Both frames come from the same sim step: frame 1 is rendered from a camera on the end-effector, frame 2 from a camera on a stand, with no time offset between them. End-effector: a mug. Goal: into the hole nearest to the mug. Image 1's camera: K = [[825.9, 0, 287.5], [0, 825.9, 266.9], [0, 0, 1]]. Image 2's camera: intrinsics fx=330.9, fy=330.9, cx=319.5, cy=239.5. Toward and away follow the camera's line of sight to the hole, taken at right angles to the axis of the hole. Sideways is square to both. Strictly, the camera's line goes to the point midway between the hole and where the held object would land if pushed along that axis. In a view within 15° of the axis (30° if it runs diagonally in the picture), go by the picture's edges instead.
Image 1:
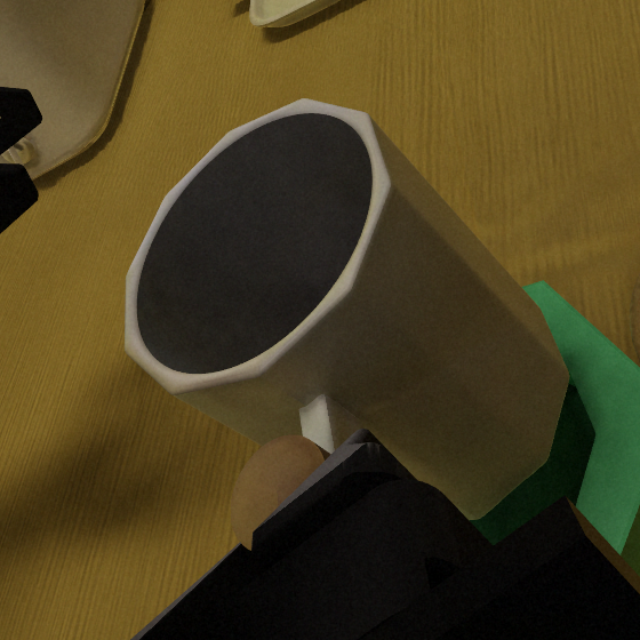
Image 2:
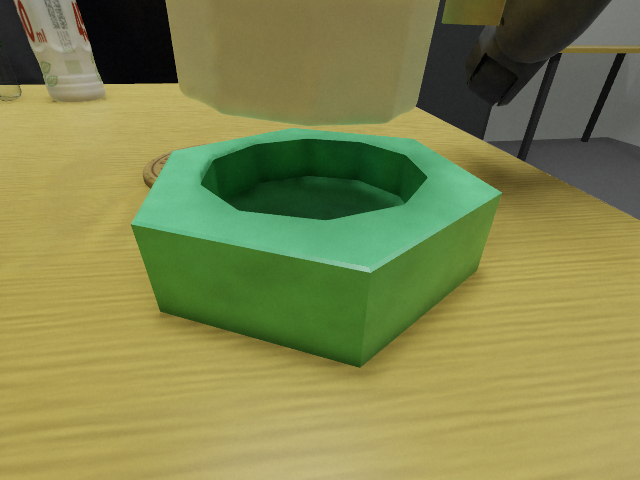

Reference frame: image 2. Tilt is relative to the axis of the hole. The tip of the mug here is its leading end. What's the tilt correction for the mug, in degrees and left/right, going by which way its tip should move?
4° right

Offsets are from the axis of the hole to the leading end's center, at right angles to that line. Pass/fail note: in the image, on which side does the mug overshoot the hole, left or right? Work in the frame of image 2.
Left

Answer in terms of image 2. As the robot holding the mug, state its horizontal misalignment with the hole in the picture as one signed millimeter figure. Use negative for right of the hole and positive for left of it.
+5 mm

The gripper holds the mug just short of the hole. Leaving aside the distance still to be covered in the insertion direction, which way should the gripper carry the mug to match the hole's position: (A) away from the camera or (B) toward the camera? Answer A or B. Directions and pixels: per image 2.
B

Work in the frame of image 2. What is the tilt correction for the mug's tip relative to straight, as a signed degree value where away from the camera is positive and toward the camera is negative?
-2°

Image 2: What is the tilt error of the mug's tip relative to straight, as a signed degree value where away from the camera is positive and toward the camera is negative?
+2°

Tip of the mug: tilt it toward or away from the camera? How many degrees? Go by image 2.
Toward, 2°
